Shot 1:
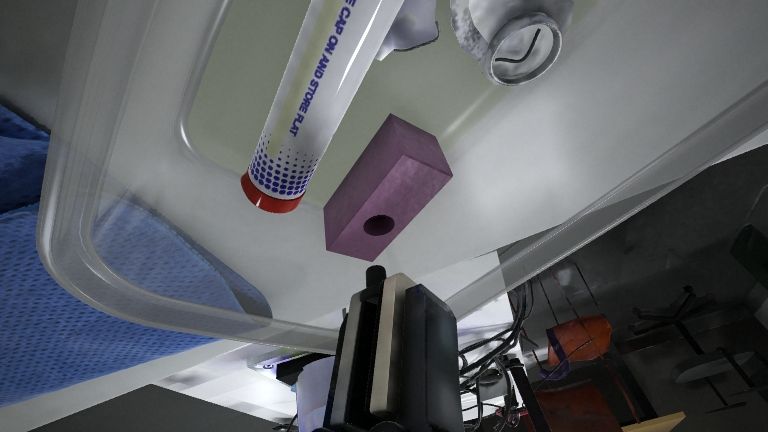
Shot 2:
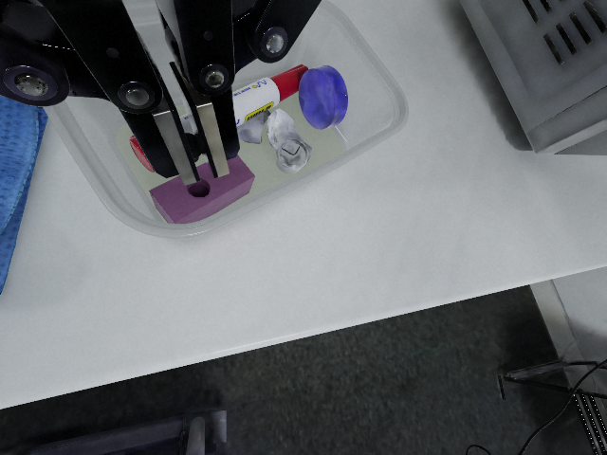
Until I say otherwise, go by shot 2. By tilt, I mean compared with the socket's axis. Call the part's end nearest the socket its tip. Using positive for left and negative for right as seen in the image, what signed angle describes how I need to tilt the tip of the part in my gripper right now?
5°

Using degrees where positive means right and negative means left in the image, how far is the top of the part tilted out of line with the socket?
-5°

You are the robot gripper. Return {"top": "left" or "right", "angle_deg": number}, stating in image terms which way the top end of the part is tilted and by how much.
{"top": "left", "angle_deg": 5}

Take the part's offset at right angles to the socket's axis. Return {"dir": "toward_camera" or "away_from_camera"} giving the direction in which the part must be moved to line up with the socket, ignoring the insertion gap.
{"dir": "toward_camera"}

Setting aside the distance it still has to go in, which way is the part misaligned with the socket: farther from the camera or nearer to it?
Farther

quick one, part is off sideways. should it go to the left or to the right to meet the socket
to the right

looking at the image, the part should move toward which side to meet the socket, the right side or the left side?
the right side

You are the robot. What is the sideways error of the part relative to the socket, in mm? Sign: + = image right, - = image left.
-2.5 mm
